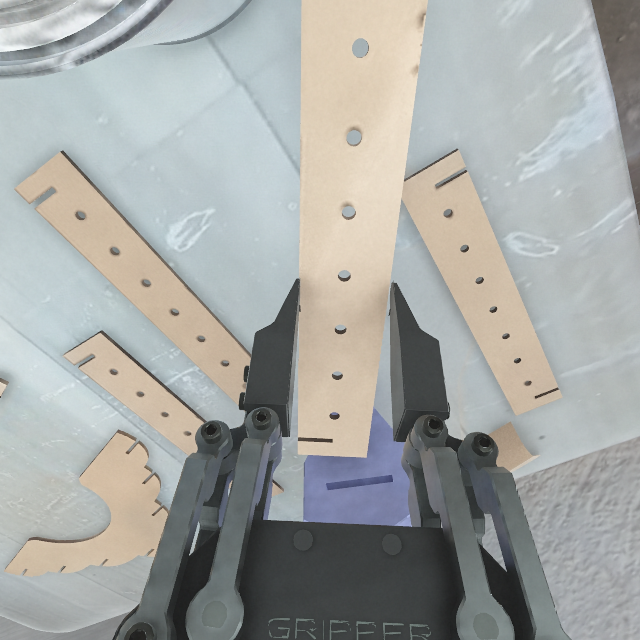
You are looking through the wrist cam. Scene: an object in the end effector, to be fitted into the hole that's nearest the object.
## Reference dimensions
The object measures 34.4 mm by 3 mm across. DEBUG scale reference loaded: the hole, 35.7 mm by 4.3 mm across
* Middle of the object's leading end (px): (332, 453)
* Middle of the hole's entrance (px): (359, 482)
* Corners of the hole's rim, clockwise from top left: (325, 483), (392, 474), (393, 481), (326, 490)
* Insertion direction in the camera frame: [0.18, 0.80, 0.57]
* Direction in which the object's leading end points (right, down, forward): [-0.03, 0.84, 0.54]
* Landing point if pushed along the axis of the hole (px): (339, 483)
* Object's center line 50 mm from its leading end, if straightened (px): (313, 381)
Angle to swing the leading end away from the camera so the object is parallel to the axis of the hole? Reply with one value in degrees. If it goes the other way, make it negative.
1
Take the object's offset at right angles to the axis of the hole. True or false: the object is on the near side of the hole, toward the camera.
False
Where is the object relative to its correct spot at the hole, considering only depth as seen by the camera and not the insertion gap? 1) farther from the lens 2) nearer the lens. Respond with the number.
1
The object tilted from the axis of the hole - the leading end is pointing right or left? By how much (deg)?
Left, 12 degrees
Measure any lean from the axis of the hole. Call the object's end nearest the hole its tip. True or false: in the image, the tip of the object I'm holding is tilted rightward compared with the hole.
False
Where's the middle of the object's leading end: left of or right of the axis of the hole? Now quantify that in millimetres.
Left, 10.2 mm
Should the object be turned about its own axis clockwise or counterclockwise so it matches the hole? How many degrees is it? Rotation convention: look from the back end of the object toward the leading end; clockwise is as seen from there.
Counterclockwise, 3 degrees
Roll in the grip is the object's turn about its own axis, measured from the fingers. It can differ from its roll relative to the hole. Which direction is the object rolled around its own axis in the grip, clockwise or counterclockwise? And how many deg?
0 degrees
